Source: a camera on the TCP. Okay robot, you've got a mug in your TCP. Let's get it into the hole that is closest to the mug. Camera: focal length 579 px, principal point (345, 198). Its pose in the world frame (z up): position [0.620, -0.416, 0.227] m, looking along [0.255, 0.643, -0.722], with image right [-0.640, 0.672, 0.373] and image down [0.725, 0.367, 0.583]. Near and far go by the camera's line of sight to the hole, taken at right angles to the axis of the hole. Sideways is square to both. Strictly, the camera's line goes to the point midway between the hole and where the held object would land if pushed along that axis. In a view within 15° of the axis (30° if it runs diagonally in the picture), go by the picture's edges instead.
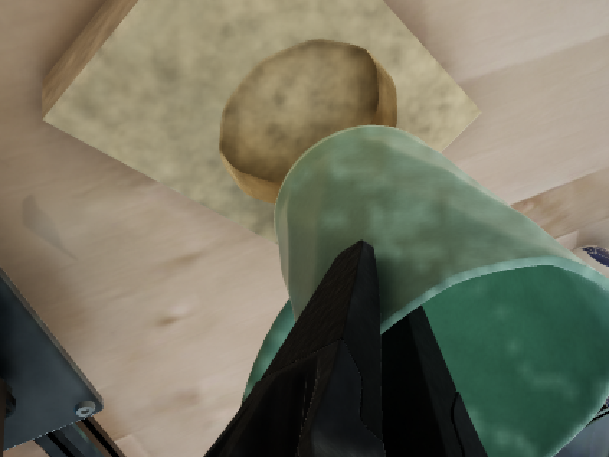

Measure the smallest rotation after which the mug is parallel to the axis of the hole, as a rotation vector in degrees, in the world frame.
[-10, 3, 0]

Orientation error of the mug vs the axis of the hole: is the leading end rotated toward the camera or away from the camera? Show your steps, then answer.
If it were straight, the mug would be seen about 45° from end-on
It's seen about 35° from end-on
Its rear end leans 45 - 35 = 10° toward the camera, so its leading end points away from the camera
Answer: Away

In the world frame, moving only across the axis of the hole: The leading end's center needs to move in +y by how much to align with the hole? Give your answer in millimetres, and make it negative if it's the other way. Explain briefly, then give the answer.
Move right ≈ 0.8 mm, along [-0.94, 0.35, 0.00]
Move away from the camera ≈ -28.4 mm, along [0.35, 0.94, 0.00]
y: 0.8 × 0.35 + -28.4 × 0.94 = -26.4 mm
Answer: -26.4

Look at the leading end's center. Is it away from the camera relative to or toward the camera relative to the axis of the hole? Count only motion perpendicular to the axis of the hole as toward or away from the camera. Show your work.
Leading end at (360, 205), hole at (312, 130)
Gap along the axis ≈ 19.8 mm
Pushed straight in, it lands at (341, 177)
Its miss has a component of 54.9 px away from the camera
Scale that way ≈ 1.93 px/mm
Offset = 54.9 / 1.93 = 28.4 mm
Answer: Away

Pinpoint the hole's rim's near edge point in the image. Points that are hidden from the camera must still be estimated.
(265, 58)

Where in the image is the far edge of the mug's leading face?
(396, 259)

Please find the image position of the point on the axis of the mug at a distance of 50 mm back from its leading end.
(407, 280)

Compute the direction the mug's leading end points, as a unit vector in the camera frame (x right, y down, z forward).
[-0.29, -0.48, 0.83]
